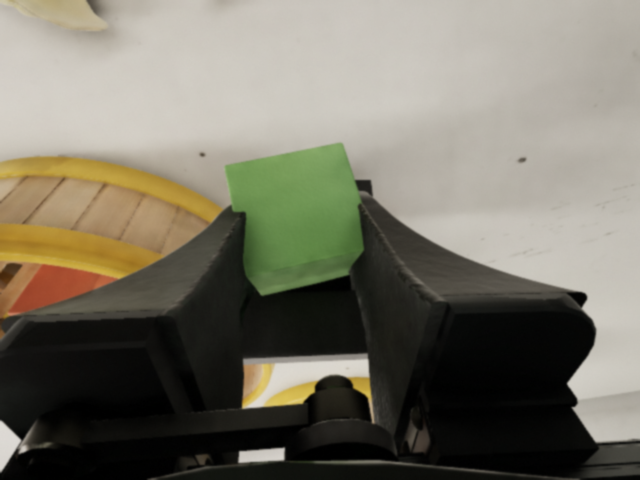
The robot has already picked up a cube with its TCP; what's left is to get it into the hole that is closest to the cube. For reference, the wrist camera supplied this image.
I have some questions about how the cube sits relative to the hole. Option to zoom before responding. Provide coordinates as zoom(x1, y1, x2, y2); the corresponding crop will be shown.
zoom(170, 120, 410, 360)
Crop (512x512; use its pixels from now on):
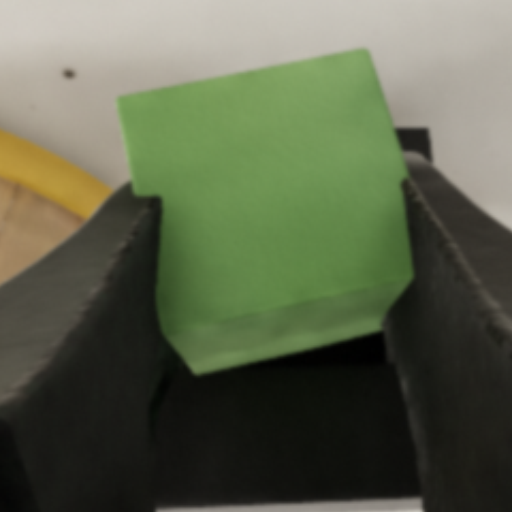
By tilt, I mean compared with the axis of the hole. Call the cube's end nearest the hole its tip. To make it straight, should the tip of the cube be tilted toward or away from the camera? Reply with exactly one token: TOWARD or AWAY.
TOWARD
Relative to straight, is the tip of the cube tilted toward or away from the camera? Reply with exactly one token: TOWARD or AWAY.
AWAY
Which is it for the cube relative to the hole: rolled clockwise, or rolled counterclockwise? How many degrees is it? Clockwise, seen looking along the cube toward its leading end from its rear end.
Counterclockwise, 13°
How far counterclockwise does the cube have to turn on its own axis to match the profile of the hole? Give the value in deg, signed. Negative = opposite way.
-13
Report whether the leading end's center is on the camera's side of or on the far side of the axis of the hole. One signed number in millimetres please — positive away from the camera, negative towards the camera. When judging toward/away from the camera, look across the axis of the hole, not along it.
0
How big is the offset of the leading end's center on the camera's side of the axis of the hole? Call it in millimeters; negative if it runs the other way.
0
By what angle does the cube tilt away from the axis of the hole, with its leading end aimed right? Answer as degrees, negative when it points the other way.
+1
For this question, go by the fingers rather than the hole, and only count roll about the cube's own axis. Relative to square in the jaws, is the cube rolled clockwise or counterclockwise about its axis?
Counterclockwise
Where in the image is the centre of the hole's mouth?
(283, 263)
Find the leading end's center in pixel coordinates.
(273, 258)
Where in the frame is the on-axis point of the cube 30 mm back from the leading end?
(268, 191)
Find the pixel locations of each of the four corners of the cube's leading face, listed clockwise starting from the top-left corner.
(154, 192), (344, 149), (398, 327), (194, 379)
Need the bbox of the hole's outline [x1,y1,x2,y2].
[170, 170, 400, 370]
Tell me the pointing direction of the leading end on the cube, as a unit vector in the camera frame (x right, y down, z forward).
[-0.04, 0.30, 0.95]
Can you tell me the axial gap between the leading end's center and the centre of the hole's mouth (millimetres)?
2 mm
